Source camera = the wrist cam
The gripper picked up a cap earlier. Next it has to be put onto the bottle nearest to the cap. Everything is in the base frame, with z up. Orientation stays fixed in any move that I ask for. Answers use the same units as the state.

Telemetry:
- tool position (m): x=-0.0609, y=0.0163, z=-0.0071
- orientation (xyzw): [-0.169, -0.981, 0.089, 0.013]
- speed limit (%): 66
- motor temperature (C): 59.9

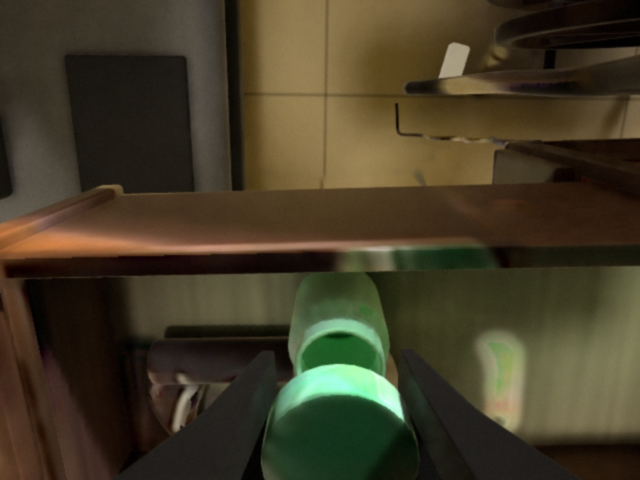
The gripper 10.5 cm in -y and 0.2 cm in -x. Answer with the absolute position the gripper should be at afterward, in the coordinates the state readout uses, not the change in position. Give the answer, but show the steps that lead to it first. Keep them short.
Now at x=-0.0609, y=0.0163, z=-0.0071
Move by x=-0.0020, y=-0.1050, z=0.0000
x: -0.0609 - 0.0020 = -0.0629
y: 0.0163 - 0.1050 = -0.0887
z: -0.0071 + 0.0000 = -0.0071
=> x=-0.0629, y=-0.0887, z=-0.0071
